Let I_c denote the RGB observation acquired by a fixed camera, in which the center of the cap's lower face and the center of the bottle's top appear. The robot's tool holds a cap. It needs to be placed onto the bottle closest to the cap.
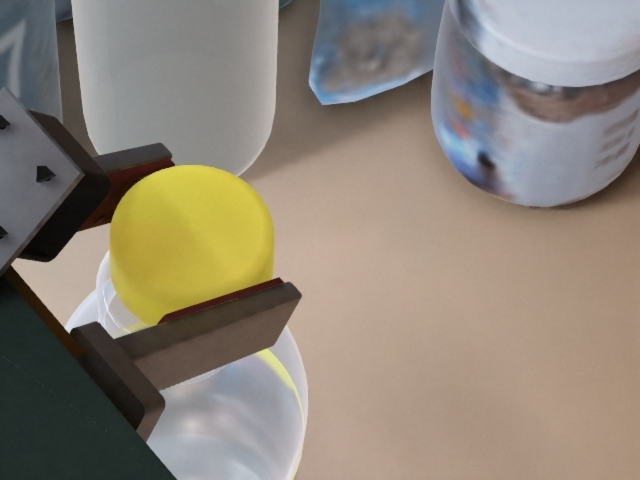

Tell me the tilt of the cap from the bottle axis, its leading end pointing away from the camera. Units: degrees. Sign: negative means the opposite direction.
-1
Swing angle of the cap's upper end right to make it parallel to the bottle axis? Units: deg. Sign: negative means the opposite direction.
-1
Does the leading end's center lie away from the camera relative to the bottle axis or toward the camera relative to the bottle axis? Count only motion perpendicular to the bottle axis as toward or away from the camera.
away
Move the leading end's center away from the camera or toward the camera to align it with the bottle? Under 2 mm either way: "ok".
toward
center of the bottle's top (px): (170, 284)
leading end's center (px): (191, 265)
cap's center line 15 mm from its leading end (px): (192, 233)
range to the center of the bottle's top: 52.3 cm
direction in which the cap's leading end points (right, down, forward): [-0.06, 0.53, 0.85]
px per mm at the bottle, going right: 4.1
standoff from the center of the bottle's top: 3.0 mm
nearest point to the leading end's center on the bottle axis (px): (170, 278)
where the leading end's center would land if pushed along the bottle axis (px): (192, 271)
